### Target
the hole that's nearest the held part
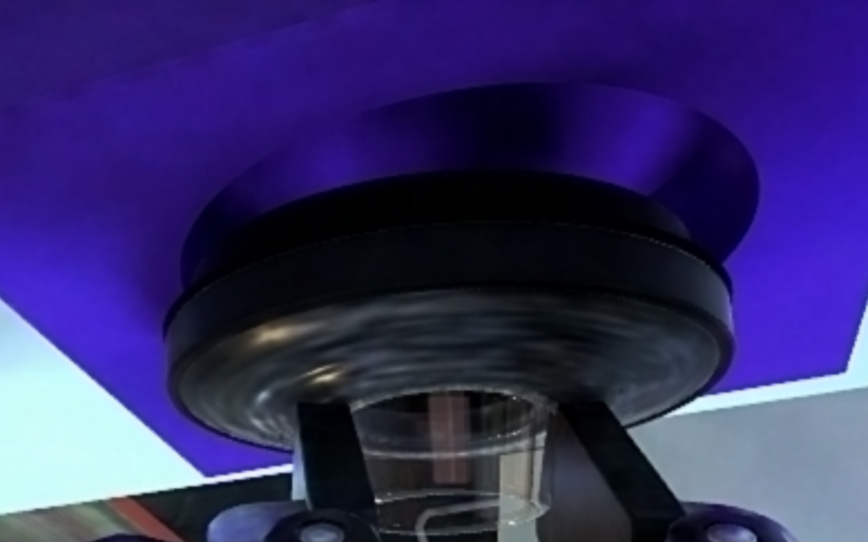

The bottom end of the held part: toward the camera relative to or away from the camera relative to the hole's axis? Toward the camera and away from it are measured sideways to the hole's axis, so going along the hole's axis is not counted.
Toward
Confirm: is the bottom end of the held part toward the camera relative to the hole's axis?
Yes
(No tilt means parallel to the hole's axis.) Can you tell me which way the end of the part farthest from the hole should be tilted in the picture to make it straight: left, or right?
Right
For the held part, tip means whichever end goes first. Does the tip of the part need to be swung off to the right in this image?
No.
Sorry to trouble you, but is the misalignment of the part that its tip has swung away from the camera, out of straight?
No
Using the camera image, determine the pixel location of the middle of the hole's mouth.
(458, 259)
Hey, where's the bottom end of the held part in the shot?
(432, 287)
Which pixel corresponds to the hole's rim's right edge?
(755, 212)
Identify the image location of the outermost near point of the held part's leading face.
(413, 173)
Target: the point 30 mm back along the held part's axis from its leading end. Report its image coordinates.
(444, 490)
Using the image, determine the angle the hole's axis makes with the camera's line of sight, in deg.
62 degrees
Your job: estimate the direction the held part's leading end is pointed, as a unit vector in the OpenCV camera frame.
[0.00, -0.96, 0.27]
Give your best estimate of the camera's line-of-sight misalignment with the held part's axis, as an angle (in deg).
67 degrees
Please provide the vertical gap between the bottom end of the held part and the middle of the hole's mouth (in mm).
5.8 mm
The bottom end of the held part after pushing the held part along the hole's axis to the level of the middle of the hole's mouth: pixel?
(428, 252)
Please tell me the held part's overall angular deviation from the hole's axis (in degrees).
6 degrees
